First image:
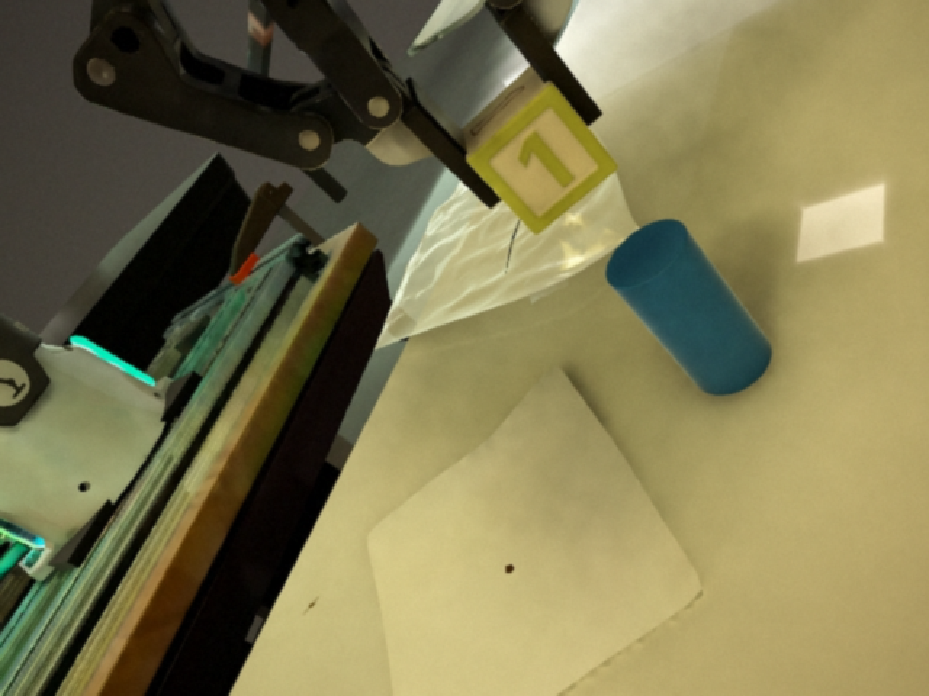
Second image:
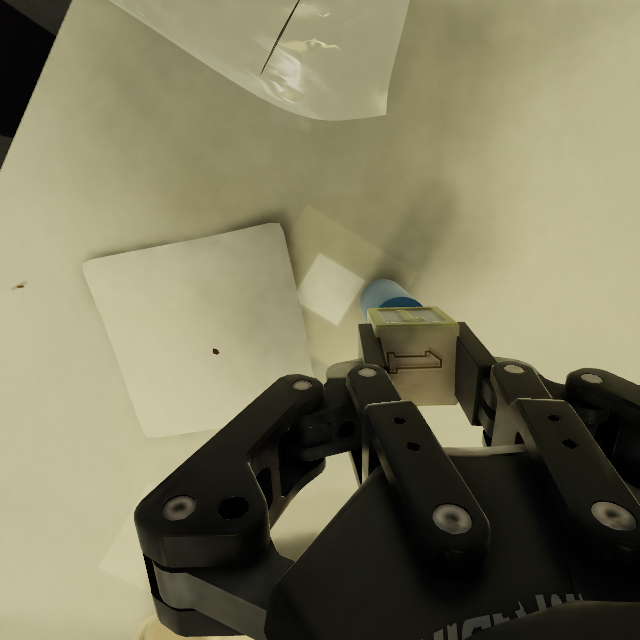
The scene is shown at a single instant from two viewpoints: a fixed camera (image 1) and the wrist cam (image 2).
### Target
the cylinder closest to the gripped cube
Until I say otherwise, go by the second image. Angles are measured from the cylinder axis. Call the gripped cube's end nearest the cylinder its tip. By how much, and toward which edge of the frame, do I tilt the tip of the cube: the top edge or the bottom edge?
1.6° toward the top edge

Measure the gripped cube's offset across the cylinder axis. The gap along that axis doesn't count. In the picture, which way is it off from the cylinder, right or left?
left

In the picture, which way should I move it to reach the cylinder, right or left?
right

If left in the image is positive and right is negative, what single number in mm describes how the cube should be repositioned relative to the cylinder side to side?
-5.5 mm

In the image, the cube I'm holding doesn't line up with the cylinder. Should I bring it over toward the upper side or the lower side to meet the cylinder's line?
lower
